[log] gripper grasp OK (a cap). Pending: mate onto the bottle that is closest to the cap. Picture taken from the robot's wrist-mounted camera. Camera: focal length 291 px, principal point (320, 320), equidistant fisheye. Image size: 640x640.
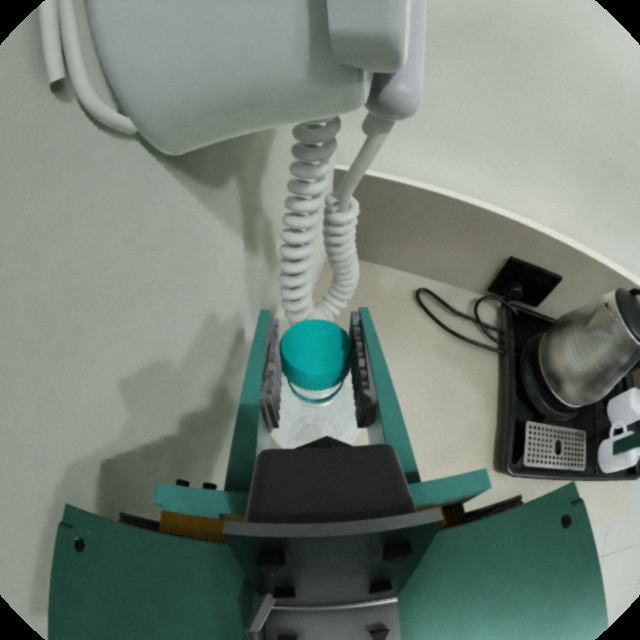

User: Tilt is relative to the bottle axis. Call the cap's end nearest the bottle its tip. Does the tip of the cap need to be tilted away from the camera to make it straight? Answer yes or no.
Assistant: yes
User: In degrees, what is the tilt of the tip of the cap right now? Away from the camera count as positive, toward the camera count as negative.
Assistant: -14.0°
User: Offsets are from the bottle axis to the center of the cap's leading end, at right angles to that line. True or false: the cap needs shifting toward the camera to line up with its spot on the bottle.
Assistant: False
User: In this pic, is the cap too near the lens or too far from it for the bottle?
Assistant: Too near
